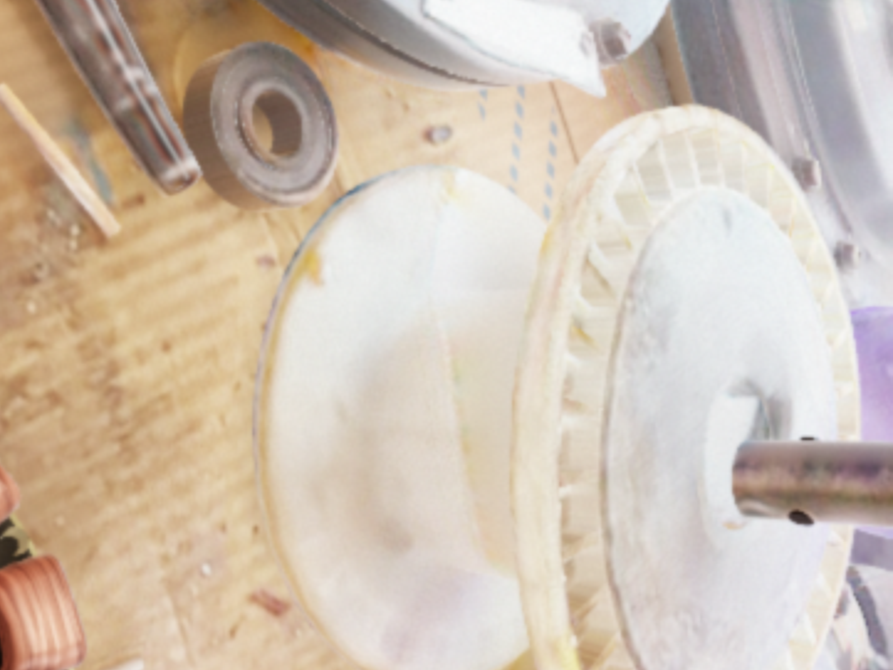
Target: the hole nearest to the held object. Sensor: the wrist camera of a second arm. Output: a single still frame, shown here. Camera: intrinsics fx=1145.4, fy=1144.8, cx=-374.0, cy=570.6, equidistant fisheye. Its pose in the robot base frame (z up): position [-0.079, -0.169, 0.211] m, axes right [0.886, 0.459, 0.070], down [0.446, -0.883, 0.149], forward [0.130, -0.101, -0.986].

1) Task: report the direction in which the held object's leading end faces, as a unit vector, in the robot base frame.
[0.00, -0.08, -1.00]
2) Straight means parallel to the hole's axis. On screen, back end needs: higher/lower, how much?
Lower, 4.0°
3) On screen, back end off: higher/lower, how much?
Higher, 4.0°
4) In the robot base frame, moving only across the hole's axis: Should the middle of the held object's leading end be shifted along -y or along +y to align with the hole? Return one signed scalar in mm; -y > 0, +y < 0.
-5
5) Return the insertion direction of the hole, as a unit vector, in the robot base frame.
[0.00, 0.00, -1.00]
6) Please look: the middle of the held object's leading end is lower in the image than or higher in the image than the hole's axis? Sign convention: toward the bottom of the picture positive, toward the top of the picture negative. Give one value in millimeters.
4
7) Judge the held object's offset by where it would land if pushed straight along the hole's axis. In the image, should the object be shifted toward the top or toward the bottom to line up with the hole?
Toward the top
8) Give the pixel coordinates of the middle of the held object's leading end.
[746, 478]
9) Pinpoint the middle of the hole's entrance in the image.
[739, 456]
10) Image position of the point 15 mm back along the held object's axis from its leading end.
[811, 481]
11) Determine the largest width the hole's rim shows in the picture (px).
151
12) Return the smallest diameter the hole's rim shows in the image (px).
65
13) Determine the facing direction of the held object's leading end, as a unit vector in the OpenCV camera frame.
[-0.11, -0.08, 0.99]
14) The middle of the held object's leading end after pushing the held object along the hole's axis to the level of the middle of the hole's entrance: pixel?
[732, 477]
